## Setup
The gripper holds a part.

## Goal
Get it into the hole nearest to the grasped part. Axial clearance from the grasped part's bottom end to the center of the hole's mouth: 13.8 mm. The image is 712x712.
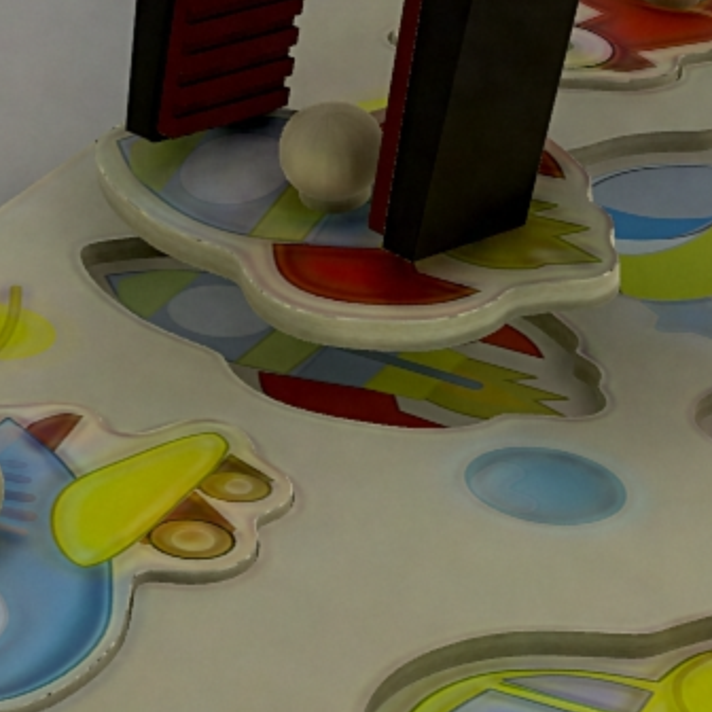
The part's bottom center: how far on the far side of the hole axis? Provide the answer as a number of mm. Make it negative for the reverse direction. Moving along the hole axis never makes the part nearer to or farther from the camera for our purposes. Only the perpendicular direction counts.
-0.4
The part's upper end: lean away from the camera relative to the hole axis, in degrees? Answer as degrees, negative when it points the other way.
-12
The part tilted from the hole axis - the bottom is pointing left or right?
Right
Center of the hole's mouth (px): [347, 324]
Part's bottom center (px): [362, 226]
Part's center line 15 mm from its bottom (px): [355, 126]
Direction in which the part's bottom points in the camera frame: [0.06, 0.79, 0.60]
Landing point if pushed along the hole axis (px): [350, 326]
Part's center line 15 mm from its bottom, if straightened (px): [374, 115]
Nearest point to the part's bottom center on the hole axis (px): [358, 224]
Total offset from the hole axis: 0.6 mm
